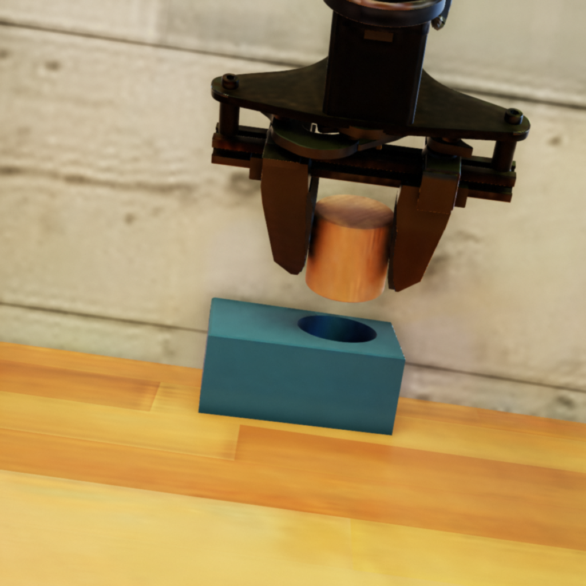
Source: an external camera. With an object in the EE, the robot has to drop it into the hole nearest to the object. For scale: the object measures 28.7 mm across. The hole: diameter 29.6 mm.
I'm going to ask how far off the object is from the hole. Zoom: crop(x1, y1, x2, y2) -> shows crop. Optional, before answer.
crop(200, 170, 430, 400)
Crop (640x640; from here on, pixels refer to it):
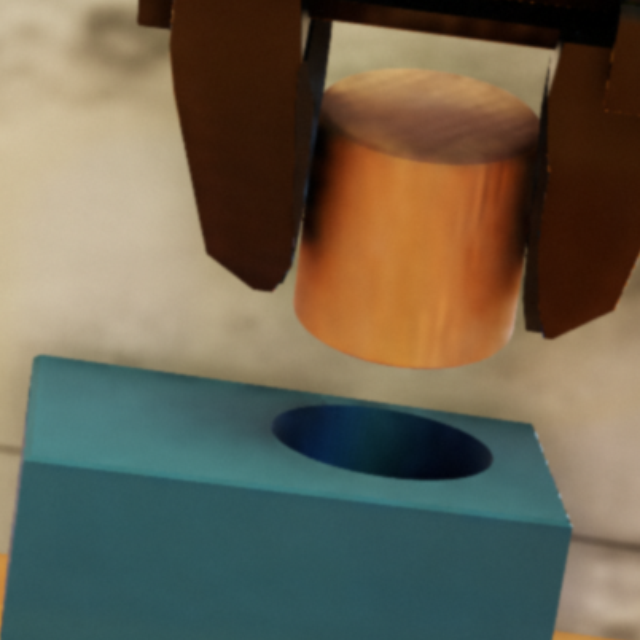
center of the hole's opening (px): [382, 441]
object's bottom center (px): [402, 317]
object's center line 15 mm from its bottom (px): [417, 213]
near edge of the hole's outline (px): [376, 475]
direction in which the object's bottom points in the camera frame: [-0.10, 0.88, 0.47]
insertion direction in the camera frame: [-0.14, 0.95, 0.28]
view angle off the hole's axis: 73 degrees
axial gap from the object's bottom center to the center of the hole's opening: 18.0 mm
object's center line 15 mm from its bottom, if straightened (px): [420, 206]
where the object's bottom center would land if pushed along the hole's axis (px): [381, 448]
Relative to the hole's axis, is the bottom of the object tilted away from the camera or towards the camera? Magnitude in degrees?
12 degrees away
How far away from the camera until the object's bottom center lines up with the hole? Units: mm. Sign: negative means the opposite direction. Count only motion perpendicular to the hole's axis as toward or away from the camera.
2.9
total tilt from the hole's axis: 12 degrees
